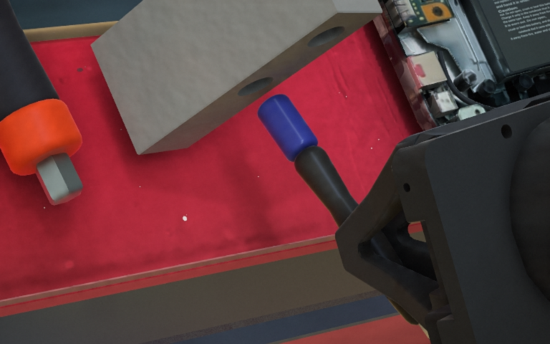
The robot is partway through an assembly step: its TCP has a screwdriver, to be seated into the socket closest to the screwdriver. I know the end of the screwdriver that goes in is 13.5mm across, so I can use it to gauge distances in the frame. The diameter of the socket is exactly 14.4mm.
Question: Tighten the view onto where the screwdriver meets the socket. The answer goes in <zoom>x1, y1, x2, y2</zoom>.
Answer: <zoom>160, 30, 350, 220</zoom>
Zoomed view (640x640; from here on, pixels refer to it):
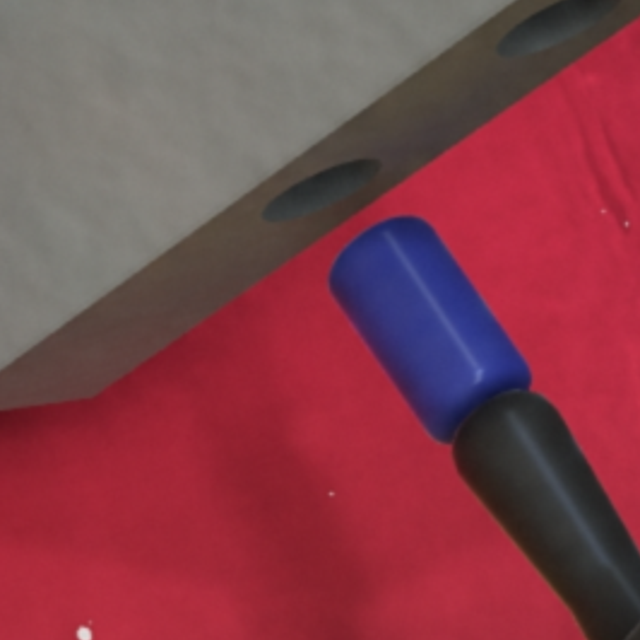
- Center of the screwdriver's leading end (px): (373, 249)
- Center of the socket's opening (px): (321, 190)
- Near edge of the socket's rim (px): (314, 174)
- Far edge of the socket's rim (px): (328, 205)
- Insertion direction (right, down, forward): [-0.41, -0.90, 0.18]
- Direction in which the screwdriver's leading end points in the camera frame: [-0.53, -0.76, 0.38]
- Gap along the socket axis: 0.007 m
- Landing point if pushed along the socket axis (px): (345, 189)
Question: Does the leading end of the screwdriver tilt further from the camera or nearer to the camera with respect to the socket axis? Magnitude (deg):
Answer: Further, 11.9°
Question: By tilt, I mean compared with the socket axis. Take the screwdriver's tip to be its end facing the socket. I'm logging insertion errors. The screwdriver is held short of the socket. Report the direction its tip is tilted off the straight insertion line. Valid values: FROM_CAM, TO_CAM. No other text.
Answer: FROM_CAM
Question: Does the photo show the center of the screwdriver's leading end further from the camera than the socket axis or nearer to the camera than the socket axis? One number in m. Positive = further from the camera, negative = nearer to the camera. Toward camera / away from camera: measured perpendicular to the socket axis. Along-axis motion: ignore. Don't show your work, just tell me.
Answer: 0.004
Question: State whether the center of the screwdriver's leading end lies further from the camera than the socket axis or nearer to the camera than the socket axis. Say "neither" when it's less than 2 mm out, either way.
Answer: Further
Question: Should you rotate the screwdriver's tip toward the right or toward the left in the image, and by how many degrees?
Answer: Toward the right, 9.7°
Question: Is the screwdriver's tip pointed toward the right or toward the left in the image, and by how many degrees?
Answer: Toward the left, 9.7°
